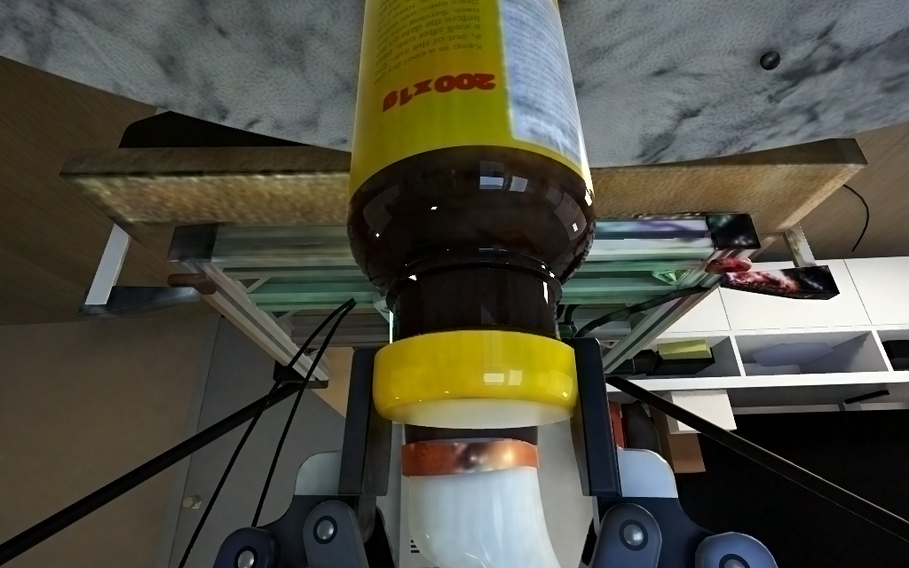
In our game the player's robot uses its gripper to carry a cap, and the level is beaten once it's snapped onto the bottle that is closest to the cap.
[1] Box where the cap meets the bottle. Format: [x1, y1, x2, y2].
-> [280, 228, 620, 568]
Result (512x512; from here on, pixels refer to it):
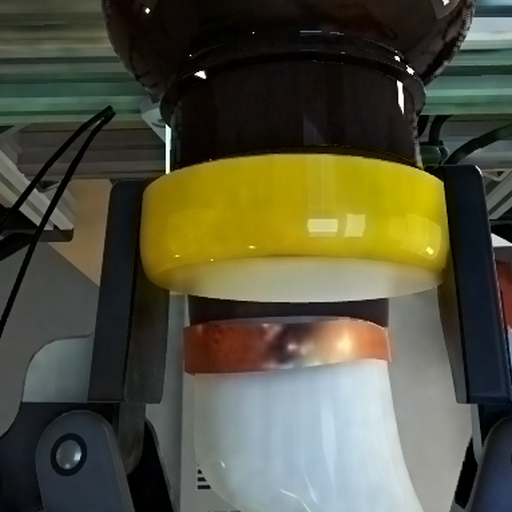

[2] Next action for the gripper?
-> Move the cap 3.9 mm further from the camera. Then push it straight on.
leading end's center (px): [295, 201]
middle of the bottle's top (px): [295, 189]
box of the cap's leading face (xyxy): [143, 152, 449, 234]
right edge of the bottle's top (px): [423, 184]
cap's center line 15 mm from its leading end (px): [296, 284]
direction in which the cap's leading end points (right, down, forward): [0.01, -0.91, 0.42]
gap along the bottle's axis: 3.5 mm
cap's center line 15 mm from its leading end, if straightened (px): [298, 284]
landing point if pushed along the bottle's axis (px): [294, 183]
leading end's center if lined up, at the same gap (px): [296, 207]
